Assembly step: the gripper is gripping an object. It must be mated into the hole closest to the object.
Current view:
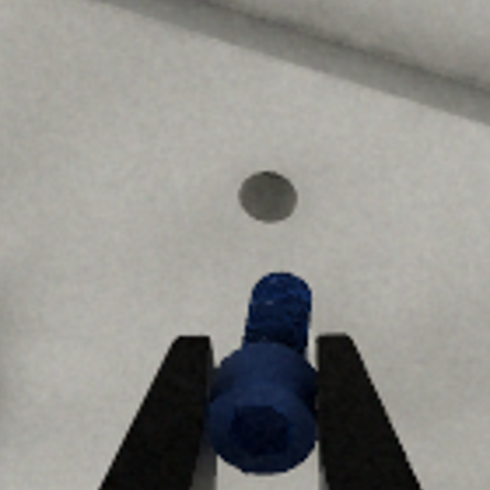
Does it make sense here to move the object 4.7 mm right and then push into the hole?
No. That move goes the wrong way. Swing the object's rear end 5° to the far side, pivoting on its leading end. Shift the object 4.7 mm left. Then slide it straight in.
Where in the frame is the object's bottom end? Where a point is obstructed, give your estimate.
x=281, y=295
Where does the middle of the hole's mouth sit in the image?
x=268, y=197
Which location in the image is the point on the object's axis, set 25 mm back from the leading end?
x=264, y=408
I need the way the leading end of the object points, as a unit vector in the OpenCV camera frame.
[0.10, -0.39, 0.92]
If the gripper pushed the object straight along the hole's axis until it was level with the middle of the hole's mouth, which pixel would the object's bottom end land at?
x=298, y=203
